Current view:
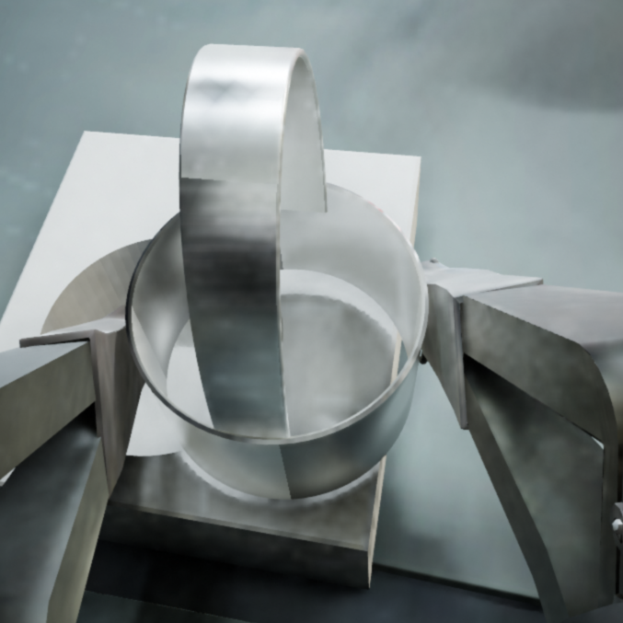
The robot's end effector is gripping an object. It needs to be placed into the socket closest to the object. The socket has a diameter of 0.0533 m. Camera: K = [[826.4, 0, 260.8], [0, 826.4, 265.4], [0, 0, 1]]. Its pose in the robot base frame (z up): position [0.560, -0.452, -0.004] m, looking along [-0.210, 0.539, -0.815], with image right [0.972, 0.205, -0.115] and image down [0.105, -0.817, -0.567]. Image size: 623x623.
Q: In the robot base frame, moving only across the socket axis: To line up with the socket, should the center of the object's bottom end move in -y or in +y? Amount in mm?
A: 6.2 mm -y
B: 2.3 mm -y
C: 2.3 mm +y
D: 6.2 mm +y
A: D
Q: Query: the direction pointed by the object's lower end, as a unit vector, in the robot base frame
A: [-0.04, 0.06, -1.00]
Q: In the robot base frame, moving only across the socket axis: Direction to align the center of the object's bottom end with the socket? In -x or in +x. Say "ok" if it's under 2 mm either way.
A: -x
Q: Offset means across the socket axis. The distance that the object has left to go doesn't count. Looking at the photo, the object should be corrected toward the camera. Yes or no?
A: No
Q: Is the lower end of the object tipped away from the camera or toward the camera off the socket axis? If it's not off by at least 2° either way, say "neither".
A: away
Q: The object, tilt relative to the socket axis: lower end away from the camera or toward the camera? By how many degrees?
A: away, 4°
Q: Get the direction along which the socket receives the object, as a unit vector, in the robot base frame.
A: [0.00, 0.00, -1.00]
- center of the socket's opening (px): [158, 336]
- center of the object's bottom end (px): [286, 373]
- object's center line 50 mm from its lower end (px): [264, 236]
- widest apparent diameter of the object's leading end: 251 px
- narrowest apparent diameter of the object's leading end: 231 px
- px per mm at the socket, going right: 4.7
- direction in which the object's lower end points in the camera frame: [0.09, 0.51, 0.85]
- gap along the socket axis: 3.5 mm
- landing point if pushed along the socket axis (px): [288, 381]
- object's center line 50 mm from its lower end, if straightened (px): [256, 219]
